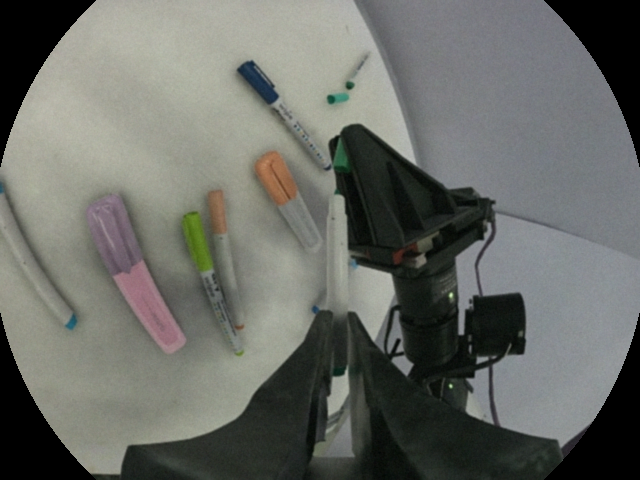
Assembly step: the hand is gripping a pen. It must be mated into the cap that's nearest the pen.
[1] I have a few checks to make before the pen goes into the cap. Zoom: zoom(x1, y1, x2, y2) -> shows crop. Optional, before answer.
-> zoom(270, 140, 380, 250)
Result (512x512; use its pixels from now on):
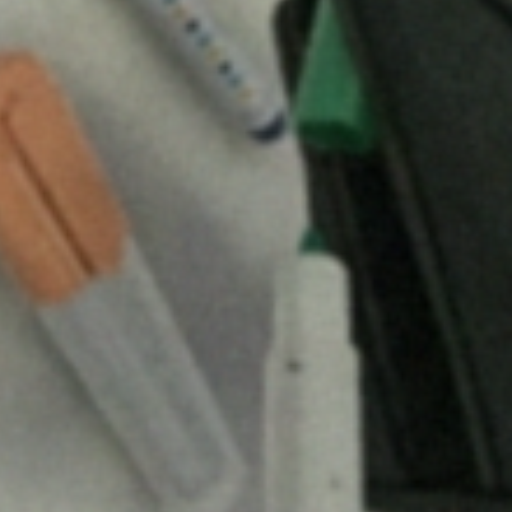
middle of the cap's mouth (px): (330, 135)
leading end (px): (310, 228)
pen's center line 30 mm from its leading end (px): (313, 436)
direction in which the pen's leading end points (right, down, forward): [0.01, -0.96, 0.28]
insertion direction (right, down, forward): [0.24, -0.97, 0.05]
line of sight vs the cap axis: 69 degrees
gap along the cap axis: 13.6 mm
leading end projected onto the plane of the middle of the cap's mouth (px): (332, 139)

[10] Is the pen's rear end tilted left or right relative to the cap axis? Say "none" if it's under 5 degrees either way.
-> right

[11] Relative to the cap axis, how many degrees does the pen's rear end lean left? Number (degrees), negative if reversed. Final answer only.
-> -13

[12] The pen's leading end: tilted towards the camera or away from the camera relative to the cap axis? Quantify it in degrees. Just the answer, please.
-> away, 14 degrees

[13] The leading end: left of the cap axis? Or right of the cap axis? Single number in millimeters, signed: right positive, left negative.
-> 0.3
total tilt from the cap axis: 19 degrees
